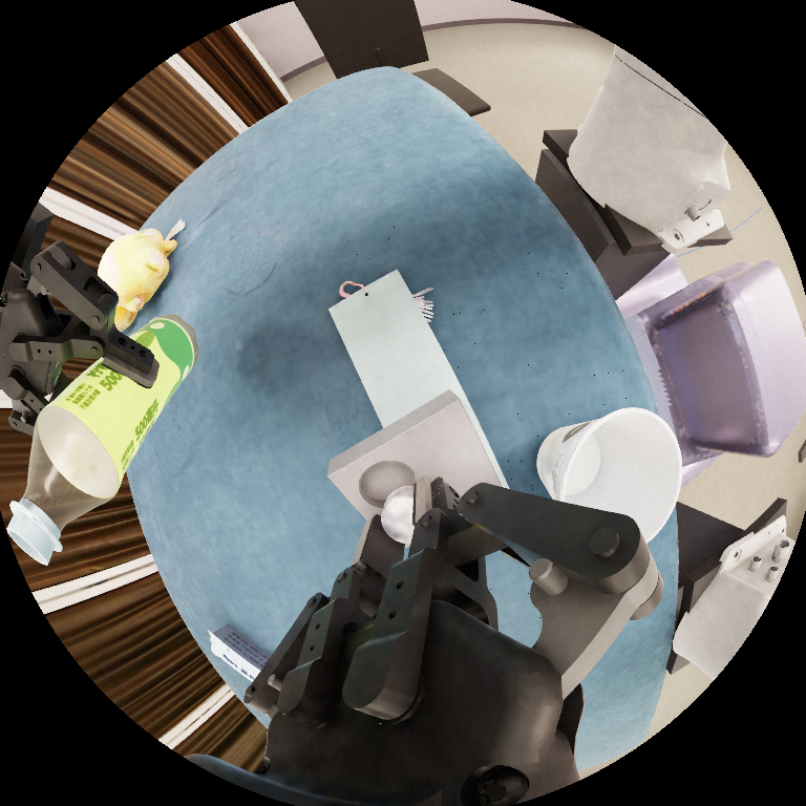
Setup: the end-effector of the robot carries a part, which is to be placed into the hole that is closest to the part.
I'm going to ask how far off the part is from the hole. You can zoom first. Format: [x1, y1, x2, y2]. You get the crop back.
[280, 390, 470, 580]
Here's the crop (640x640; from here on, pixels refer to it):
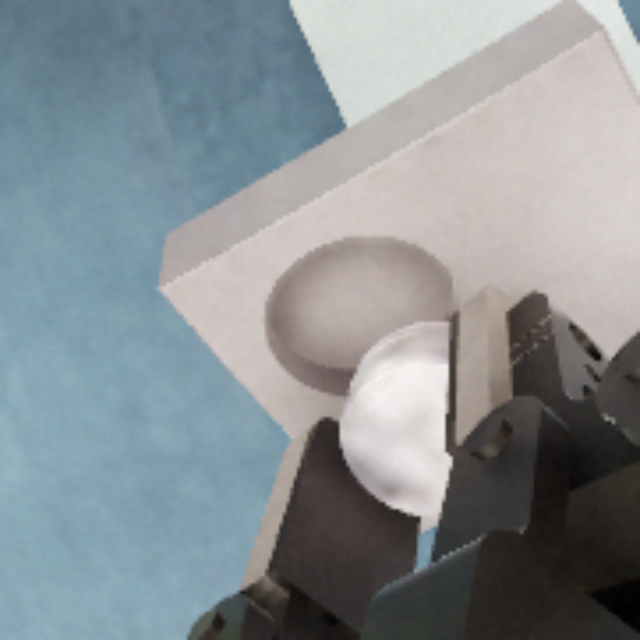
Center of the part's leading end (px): x=442, y=404
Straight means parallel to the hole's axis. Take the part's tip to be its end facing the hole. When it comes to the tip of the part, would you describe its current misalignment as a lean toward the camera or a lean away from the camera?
Away
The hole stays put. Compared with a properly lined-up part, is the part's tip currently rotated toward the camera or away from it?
The tip is rotated 16° away from the camera.
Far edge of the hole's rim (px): x=382, y=394
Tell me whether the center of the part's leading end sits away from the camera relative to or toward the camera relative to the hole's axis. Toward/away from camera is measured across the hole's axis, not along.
Away
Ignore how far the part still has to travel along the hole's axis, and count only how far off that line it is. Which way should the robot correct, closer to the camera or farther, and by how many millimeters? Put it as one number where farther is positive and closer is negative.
-11.4 mm
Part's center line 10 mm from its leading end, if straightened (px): x=455, y=448
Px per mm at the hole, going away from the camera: 5.3
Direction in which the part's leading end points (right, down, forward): [0.14, -0.11, 0.98]
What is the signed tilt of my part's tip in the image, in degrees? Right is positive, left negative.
14°
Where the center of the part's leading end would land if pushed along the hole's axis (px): x=431, y=364
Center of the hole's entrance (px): x=363, y=321
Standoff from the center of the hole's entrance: 10.1 mm
